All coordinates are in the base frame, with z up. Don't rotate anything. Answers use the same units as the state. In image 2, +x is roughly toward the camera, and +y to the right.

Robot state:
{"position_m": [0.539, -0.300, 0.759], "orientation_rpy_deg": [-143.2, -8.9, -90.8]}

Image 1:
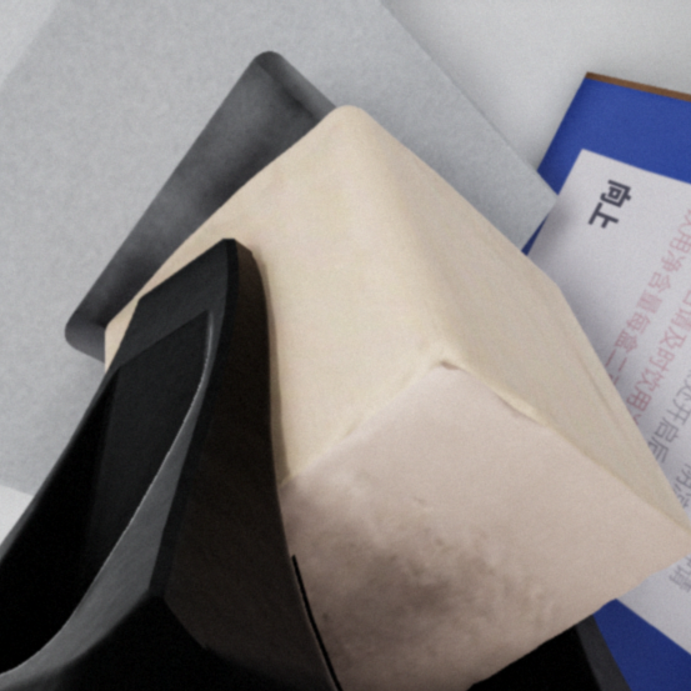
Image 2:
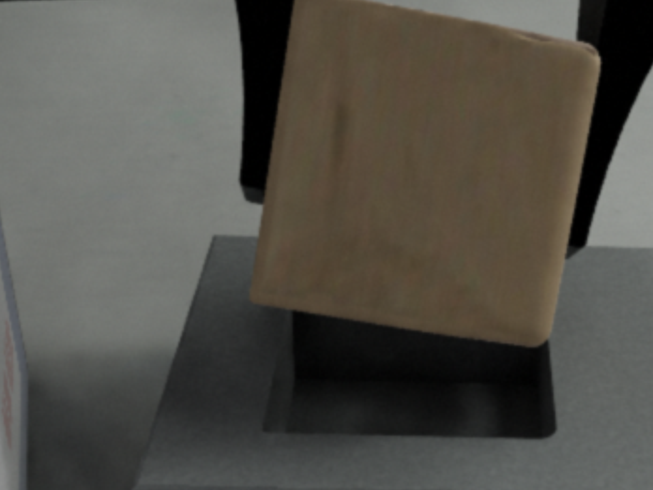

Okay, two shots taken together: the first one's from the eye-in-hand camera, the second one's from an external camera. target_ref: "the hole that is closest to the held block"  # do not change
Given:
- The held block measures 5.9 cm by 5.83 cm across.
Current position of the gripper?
[0.539, -0.300, 0.759]
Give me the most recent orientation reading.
[-143.2, -8.9, -90.8]
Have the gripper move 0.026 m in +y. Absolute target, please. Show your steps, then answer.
Now at [0.539, -0.300, 0.759]
Move by [0.000, 0.026, 0.000]
x: 0.539 + 0.000 = 0.539
y: -0.300 + 0.026 = -0.274
z: 0.759 + 0.000 = 0.759
Answer: [0.539, -0.274, 0.759]
